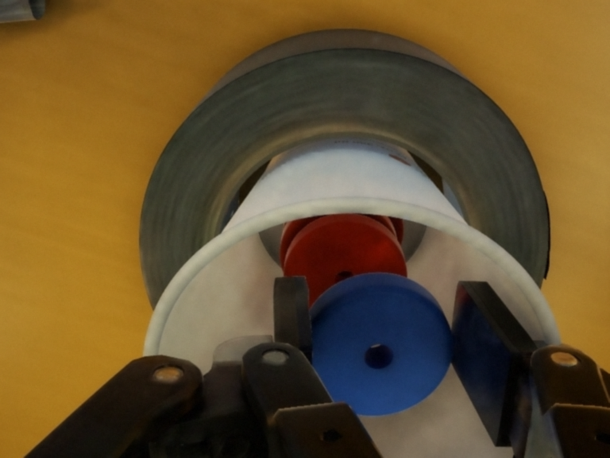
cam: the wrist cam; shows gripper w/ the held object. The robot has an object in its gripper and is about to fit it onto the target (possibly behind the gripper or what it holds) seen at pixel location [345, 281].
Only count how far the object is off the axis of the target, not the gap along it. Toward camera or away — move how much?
0.8 mm away from the camera.
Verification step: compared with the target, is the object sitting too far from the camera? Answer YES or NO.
NO
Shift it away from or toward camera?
Away
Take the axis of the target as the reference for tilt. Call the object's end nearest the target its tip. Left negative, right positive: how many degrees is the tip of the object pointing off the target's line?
-4°
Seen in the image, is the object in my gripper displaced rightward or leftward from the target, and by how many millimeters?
Rightward, 6.2 mm
